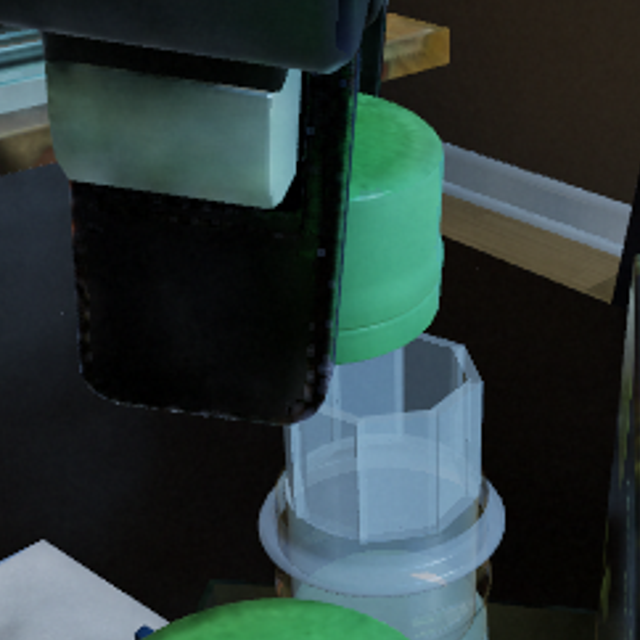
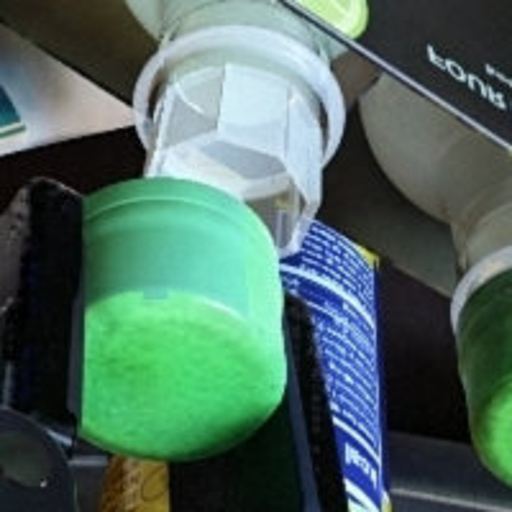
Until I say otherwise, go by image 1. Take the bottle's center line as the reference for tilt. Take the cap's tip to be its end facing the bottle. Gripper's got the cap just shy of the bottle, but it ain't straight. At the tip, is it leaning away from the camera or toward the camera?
Away

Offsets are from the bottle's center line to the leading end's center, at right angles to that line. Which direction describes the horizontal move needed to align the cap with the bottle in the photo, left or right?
Right

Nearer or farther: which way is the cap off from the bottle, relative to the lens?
Farther

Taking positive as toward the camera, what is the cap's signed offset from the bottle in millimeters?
-5 mm

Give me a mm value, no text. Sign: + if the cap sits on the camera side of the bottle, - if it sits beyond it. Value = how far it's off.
-5

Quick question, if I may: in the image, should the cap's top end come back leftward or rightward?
It should come back 2.5° leftward.
